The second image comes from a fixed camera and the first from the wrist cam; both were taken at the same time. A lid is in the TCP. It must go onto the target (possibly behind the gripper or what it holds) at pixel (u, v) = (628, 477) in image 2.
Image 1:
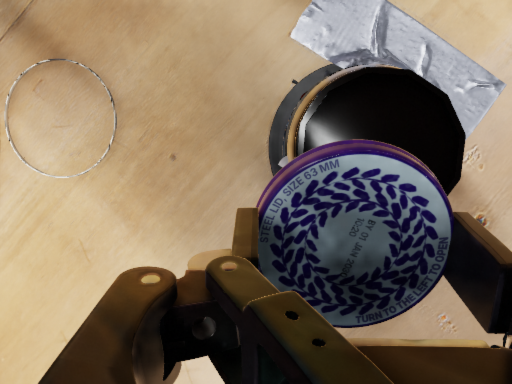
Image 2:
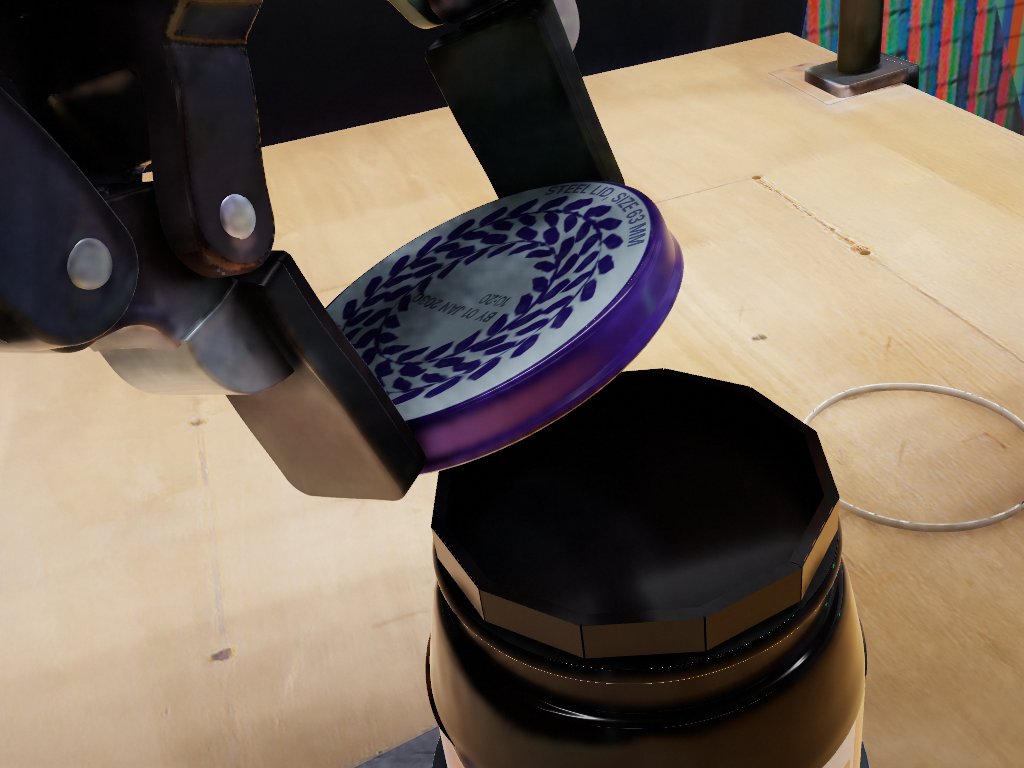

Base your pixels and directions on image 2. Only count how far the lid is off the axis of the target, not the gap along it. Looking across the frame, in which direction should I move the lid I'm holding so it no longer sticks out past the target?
To the right.
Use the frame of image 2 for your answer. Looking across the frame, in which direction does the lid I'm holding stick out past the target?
To the left.
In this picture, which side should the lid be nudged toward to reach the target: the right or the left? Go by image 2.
It should be nudged toward the right.
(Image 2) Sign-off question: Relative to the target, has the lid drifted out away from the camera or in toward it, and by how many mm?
Out away from the camera, 23.1 mm
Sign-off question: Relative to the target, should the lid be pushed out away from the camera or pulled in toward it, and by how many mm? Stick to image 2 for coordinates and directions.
In toward the camera, 23.1 mm
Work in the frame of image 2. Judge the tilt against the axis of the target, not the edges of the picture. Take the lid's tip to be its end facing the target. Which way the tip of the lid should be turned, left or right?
It should be turned to the left.
